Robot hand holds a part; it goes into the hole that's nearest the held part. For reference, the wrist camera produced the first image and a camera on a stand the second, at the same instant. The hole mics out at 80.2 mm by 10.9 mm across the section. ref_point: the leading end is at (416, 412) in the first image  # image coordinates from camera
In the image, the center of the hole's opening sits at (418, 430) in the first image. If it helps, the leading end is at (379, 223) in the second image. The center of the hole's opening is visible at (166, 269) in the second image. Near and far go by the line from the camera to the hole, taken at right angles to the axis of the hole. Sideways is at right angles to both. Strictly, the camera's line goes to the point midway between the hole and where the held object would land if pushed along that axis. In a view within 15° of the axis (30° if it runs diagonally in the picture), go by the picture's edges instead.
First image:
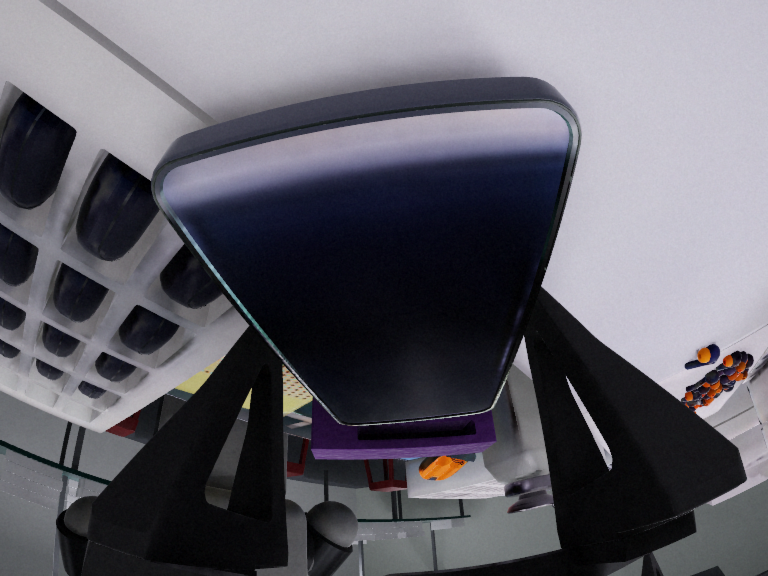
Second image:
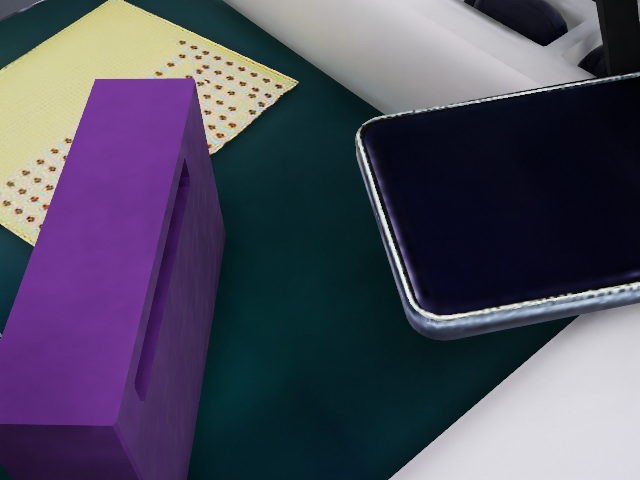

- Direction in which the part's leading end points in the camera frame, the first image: [0.14, 0.57, 0.81]
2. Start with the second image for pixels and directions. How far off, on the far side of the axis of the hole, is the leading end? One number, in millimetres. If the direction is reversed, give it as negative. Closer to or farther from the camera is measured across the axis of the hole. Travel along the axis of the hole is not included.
2
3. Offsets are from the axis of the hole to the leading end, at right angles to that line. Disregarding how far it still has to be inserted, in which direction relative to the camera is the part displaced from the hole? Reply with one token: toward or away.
away
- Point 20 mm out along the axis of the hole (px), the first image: (423, 421)
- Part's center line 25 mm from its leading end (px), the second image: (467, 207)
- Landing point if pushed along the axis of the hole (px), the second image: (168, 223)
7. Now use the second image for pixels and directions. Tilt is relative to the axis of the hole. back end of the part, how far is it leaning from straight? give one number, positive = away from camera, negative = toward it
+7°
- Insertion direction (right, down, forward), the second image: [-1.00, 0.00, 0.06]
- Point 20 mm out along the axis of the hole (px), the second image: (237, 270)
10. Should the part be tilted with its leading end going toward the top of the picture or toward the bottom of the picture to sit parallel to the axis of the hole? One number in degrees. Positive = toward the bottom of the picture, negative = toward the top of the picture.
-11
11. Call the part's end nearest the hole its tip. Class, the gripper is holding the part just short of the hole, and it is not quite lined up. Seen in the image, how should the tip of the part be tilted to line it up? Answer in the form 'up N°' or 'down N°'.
up 11°
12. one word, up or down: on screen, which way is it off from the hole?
up
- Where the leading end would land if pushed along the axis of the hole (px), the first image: (402, 441)
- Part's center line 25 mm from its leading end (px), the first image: (412, 397)
